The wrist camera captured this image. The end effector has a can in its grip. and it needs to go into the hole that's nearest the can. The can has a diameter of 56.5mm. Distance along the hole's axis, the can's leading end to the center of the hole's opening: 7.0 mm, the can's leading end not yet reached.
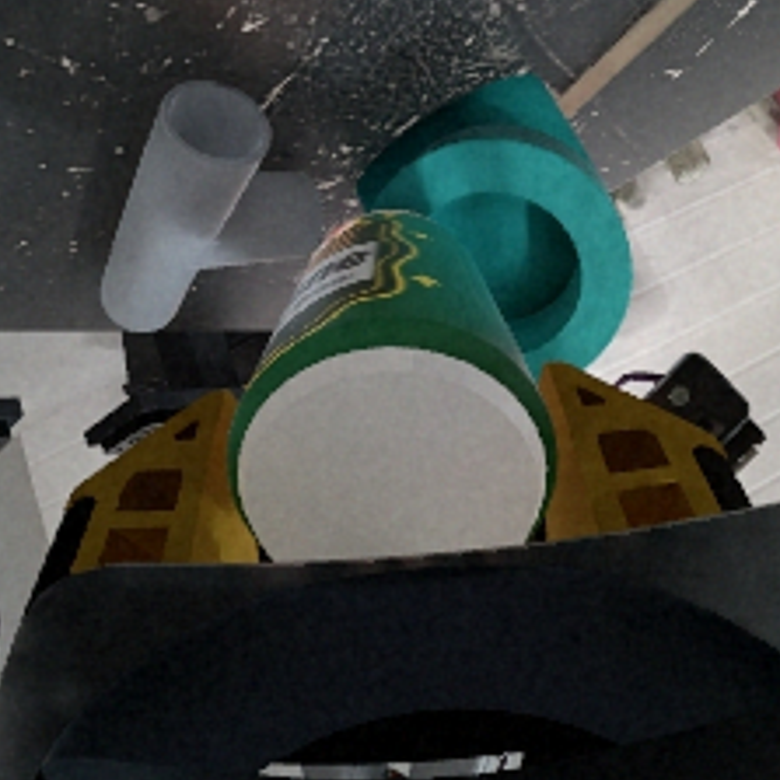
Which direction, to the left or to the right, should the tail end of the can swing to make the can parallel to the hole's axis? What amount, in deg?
left, 10°
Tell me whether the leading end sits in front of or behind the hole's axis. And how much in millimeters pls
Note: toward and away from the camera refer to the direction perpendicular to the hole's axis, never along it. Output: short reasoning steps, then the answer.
Leading end at (392, 287), hole at (492, 279)
Gap along the axis ≈ 7.0 mm
Pushed straight in, it lands at (396, 279)
Its miss has a component of 37.3 px away from the viewer
Scale that way ≈ 2.7 px/mm
Offset = 37.3 / 2.7 = 13.8 mm
Answer: behind, 13.8 mm
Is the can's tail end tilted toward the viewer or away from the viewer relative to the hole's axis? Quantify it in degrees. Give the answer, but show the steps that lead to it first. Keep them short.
If it were straight, the can would be seen about 26° from end-on
It's seen about 16° from end-on
Its tail end leans 26 - 16 = 10° toward the viewer, so its leading end points away from the viewer
Answer: toward, 10°
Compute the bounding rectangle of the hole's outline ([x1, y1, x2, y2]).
[405, 191, 582, 358]
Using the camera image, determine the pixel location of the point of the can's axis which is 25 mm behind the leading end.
(392, 310)
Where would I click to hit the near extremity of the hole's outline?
(528, 199)
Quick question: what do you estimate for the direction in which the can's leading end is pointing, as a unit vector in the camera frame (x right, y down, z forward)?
[-0.01, -0.36, 0.93]
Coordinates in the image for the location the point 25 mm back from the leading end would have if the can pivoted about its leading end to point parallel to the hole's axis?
(373, 318)
